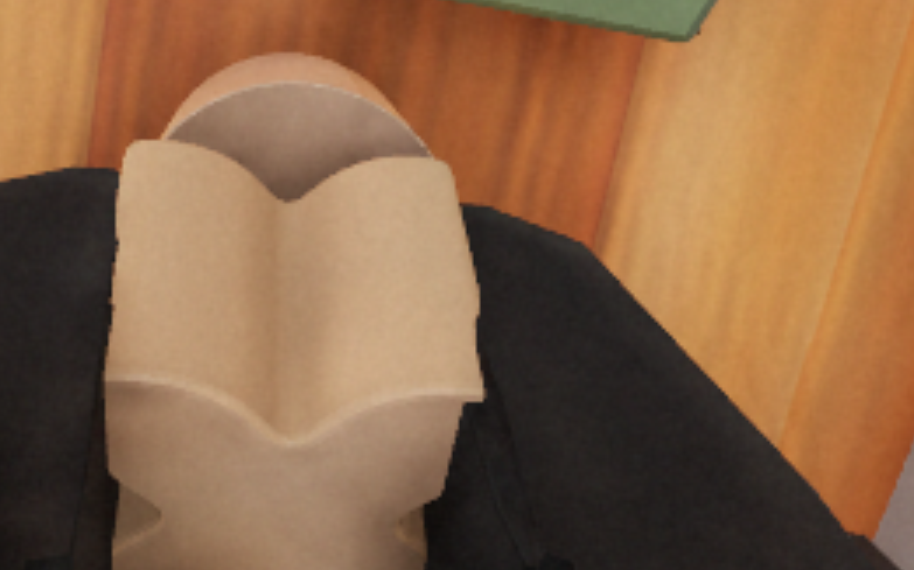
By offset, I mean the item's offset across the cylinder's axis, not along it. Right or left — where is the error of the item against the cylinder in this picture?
Left
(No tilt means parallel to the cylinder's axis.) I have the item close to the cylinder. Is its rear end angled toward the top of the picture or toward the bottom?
Bottom
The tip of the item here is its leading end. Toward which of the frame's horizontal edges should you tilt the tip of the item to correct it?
Toward the bottom edge
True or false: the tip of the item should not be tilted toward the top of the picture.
True
